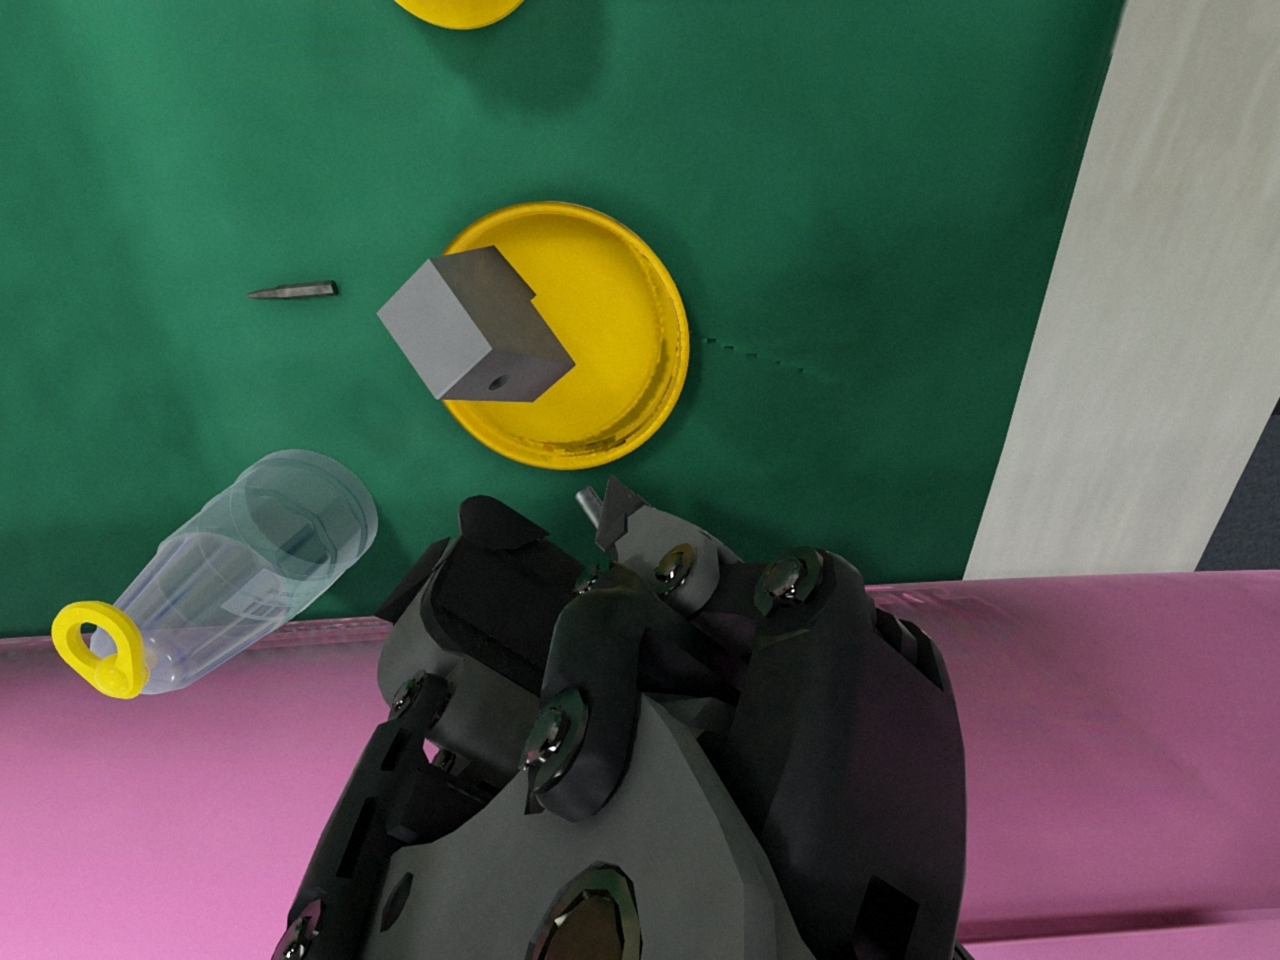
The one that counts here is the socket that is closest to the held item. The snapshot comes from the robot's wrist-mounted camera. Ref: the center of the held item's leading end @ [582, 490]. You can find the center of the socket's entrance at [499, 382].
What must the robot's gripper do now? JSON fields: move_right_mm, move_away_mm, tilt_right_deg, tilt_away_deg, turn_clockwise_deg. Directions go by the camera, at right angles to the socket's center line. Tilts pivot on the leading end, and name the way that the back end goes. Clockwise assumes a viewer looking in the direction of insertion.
{"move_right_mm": -1.1, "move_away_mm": -1.2, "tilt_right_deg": 0, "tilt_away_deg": -1, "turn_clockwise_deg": 0}
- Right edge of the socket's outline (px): [510, 374]
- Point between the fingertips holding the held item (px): [609, 527]
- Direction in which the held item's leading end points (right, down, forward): [-0.58, -0.81, 0.06]
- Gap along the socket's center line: 33 mm
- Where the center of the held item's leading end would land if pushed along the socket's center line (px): [504, 381]
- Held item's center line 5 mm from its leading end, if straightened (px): [594, 507]
